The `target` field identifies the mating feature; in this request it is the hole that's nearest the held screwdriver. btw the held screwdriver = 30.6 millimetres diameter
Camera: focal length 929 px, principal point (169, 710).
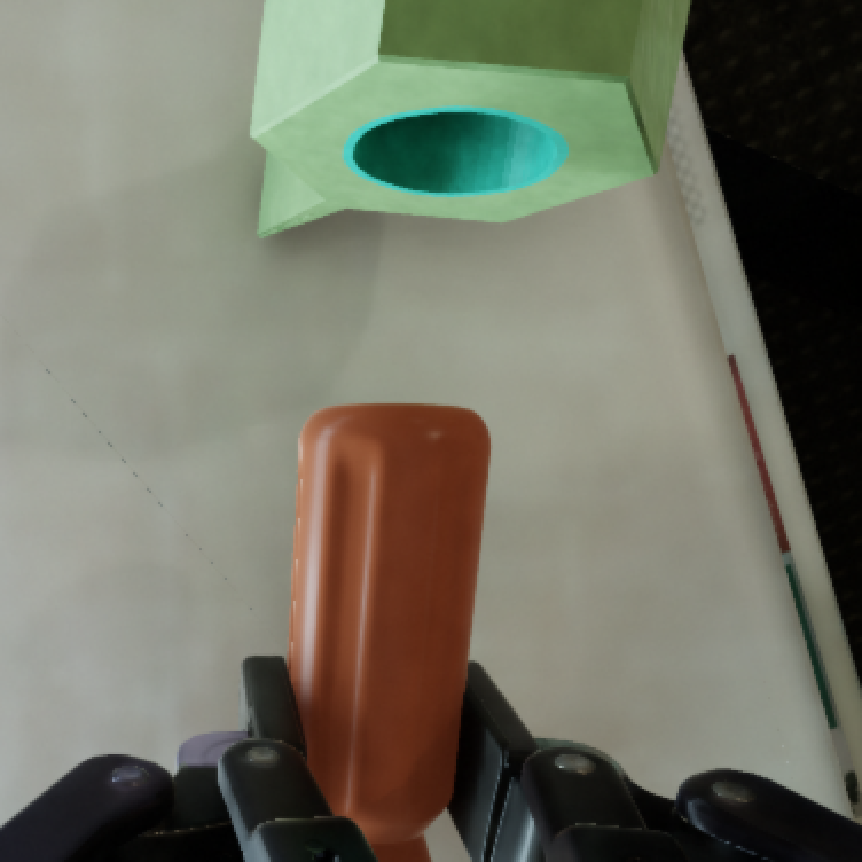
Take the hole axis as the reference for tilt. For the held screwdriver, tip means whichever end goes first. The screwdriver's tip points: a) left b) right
a
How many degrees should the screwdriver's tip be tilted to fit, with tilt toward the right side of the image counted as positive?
4°
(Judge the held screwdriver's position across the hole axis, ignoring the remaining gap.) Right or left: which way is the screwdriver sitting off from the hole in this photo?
left
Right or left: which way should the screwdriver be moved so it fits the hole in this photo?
right
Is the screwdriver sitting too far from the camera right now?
No
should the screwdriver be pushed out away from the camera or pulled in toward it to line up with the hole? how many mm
pushed out away from the camera, 9.4 mm
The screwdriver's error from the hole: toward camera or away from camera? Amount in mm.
Toward camera, 9.4 mm.
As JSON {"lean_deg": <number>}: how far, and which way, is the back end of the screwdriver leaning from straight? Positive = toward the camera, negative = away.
{"lean_deg": -3}
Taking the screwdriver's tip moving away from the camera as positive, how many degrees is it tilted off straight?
-3°
